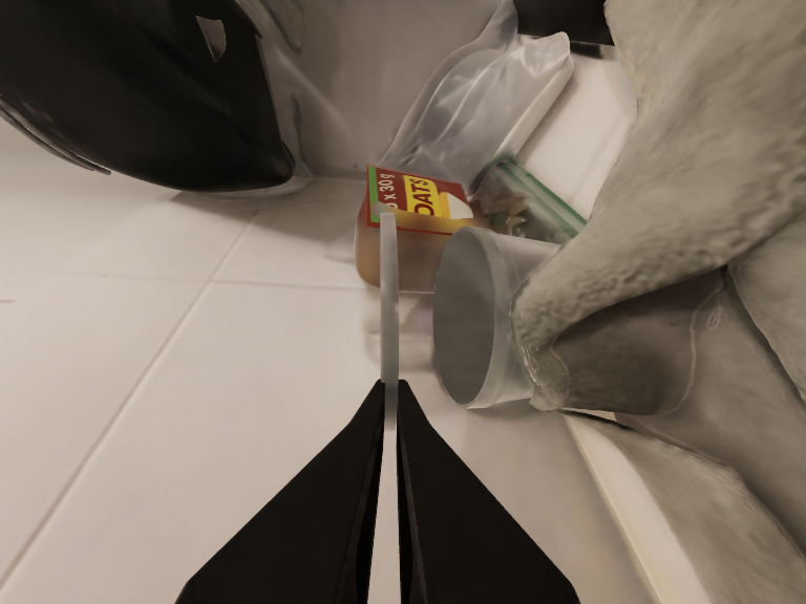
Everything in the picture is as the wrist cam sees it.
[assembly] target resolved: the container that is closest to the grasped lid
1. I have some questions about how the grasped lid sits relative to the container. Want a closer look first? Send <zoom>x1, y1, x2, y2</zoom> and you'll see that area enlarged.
<zoom>210, 90, 650, 530</zoom>
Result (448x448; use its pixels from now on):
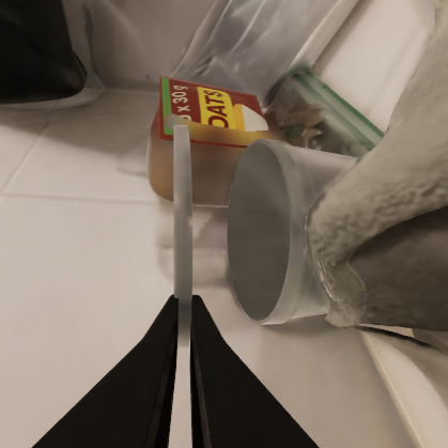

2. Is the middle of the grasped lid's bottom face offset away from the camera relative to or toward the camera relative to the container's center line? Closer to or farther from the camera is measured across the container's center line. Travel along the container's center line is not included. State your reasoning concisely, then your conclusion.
Leading end at (185, 233), container at (249, 229)
Gap along the axis ≈ 42.3 mm
Pushed straight on, it lands at (255, 234)
Its miss has a component of 6.9 px toward the camera
Scale that way ≈ 0.56 px/mm
Offset = 6.9 / 0.56 = 12.3 mm
Answer: toward

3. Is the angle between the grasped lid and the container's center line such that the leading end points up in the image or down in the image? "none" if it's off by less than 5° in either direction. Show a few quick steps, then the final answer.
Leading end at (185, 233)
10 mm back along its center line: (167, 233)
If it were straight, that would be at (167, 233)
The difference has a component of 0.4 px down in the image
At about 1.76 px/mm, that's 0.4 / 1.76 = 0.2 mm
Its back end leans asin(0.2 / 10) = 1° that way, so its leading end points up in the image
Answer: none

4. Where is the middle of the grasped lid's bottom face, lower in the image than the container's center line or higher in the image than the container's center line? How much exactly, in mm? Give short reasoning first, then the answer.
Leading end at (185, 233), container at (249, 229)
Gap along the axis ≈ 42.3 mm
Pushed straight on, it lands at (255, 234)
Its miss has a component of 4.9 px down in the image
Scale that way ≈ 1.62 px/mm
Offset = 4.9 / 1.62 = 3.0 mm
Answer: 3.0 mm lower

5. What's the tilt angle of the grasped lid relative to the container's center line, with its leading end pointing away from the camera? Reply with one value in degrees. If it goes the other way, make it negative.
-3
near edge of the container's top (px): (292, 229)
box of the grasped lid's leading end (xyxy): [182, 125, 192, 348]
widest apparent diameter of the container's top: 185 px
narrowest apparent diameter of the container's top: 65 px
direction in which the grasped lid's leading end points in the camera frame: [1.00, 0.00, 0.09]
